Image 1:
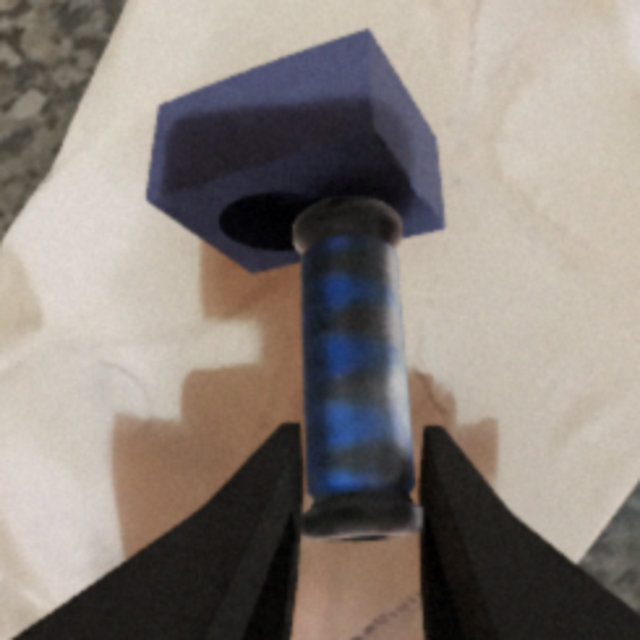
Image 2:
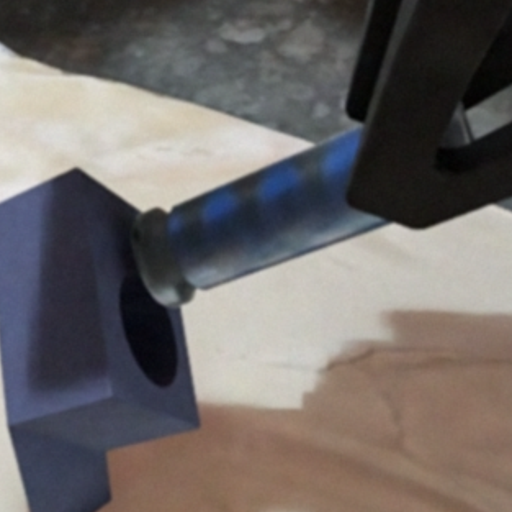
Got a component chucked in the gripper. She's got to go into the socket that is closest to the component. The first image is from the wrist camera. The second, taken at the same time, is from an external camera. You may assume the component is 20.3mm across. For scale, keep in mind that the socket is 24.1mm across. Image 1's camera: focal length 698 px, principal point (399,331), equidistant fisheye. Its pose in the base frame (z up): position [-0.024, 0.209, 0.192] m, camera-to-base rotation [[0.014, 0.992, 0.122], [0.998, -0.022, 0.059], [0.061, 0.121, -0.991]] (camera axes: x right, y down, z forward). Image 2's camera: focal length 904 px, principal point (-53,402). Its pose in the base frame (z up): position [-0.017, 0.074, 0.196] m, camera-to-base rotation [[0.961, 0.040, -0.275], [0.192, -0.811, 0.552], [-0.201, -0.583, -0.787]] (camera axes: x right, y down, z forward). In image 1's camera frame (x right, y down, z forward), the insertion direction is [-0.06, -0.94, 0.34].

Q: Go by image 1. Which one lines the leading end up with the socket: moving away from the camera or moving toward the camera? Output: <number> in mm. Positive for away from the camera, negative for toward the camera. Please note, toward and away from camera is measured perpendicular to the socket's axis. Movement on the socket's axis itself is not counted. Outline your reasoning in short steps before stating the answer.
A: Image 1: leading end at (347,222), socket at (279,223)
Image 2: leading end at (154,261), socket at (149,329)
Let g be the gap along the axis, d the offset away from image 1's camera, and s the offset to the right in image 1
s ≈ 13.1 mm
In image 1 it looks -0.5 mm out along the axis: 0.88 g + 0.48 d - 0.03 s = -0.5
In image 2 it looks -12.8 mm across the axis (down is positive): 0.75 d - 0.67 s = -12.8
Solving: g = 2.8 mm, d = -5.4 mm
=> +5.4

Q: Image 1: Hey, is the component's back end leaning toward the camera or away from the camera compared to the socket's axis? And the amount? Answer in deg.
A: toward, 1°

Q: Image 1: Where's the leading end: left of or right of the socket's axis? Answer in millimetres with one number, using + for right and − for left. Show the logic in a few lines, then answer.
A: Leading end at (347,222), socket at (279,223)
Gap along the axis ≈ 2.8 mm
Pushed straight in, it lands at (346,209)
Its miss has a component of 67.4 px right
Scale that way ≈ 5.14 px/mm
Offset = 67.4 / 5.14 = 13.1 mm
=> +13.1
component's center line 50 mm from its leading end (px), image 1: (361,488)
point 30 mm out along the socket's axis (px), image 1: (278,369)
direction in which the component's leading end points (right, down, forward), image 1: [-0.07, -0.93, 0.35]
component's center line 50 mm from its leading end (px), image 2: (417,158)
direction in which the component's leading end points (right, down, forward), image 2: [-0.76, 0.26, 0.59]
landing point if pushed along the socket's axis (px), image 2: (142,266)
